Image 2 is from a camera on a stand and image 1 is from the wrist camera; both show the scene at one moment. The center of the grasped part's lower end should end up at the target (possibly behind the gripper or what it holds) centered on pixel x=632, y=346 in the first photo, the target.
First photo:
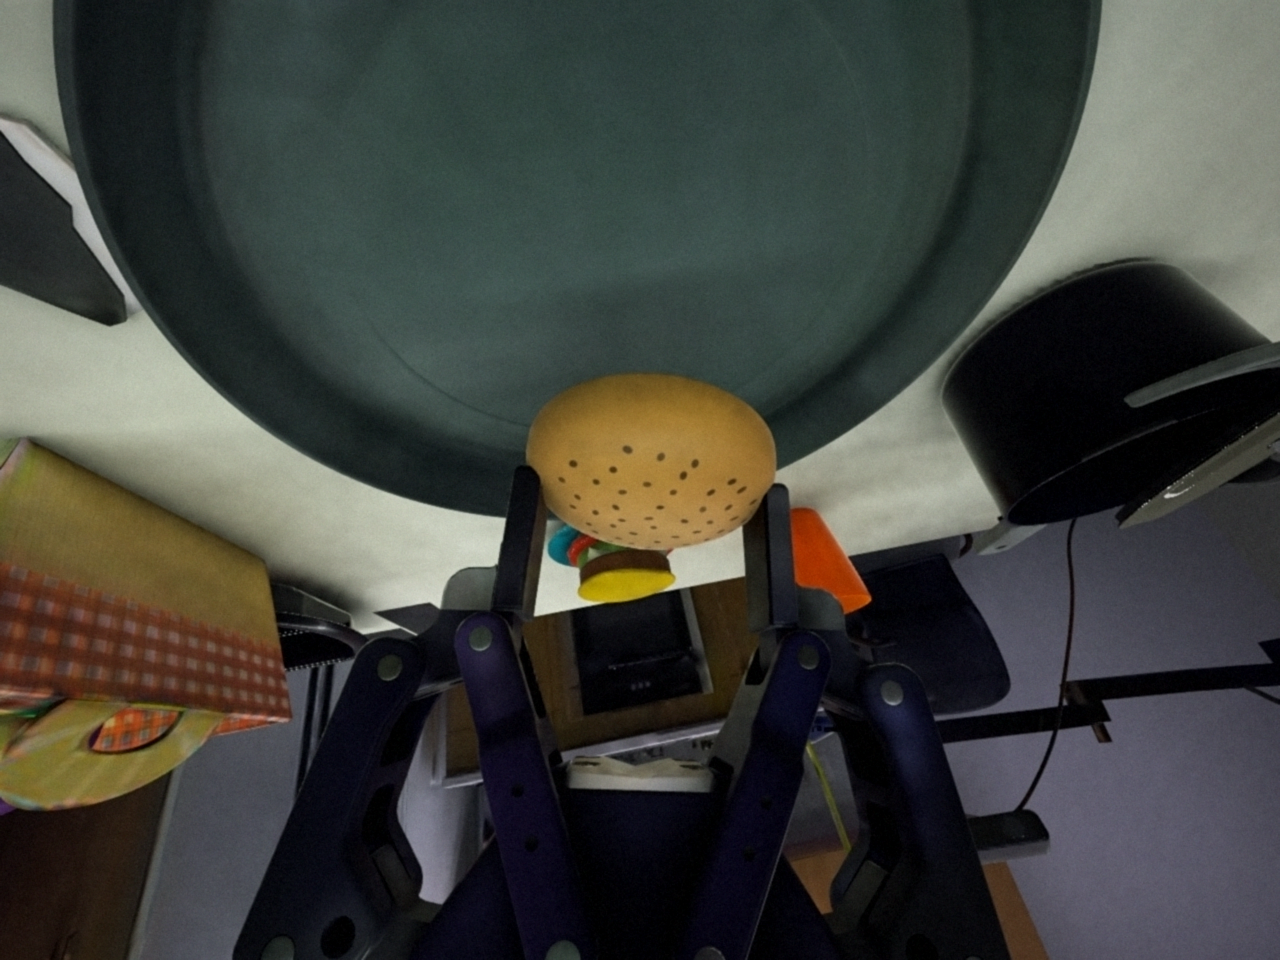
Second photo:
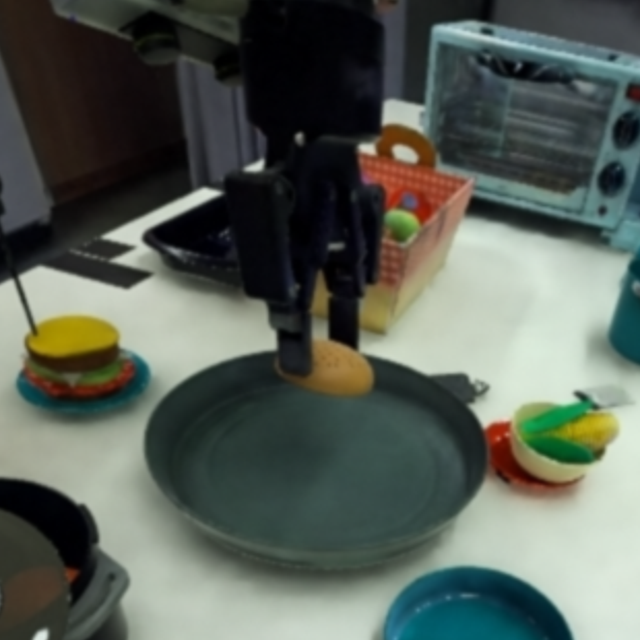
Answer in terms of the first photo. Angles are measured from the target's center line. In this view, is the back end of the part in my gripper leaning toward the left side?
Yes

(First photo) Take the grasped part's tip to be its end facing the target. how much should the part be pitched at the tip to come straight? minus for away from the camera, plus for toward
+6°

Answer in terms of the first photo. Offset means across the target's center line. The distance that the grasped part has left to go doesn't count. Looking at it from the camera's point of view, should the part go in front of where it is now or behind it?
front

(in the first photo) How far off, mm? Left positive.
1.9 mm
